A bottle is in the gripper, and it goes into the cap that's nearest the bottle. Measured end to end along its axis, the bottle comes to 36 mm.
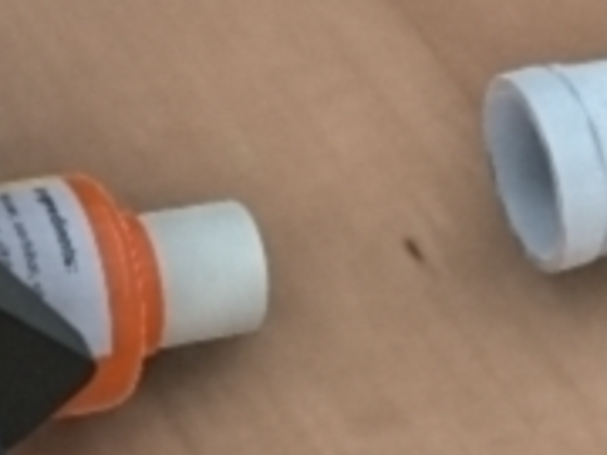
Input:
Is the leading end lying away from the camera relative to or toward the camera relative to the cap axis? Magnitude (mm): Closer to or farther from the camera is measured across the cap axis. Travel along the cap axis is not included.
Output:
3.4 mm away
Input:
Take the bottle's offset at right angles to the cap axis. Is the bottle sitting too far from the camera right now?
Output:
Yes
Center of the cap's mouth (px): (522,175)
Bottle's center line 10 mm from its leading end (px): (124,285)
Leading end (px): (241,265)
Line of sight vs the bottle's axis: 69°
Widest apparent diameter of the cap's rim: 171 px
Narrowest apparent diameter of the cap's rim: 54 px
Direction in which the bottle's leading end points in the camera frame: [0.85, -0.15, 0.51]
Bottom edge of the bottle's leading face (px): (253,330)
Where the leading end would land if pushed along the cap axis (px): (513,190)
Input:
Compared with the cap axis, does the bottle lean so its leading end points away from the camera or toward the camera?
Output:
Away
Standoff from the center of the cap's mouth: 24.2 mm
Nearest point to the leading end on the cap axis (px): (246,251)
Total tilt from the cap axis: 10°
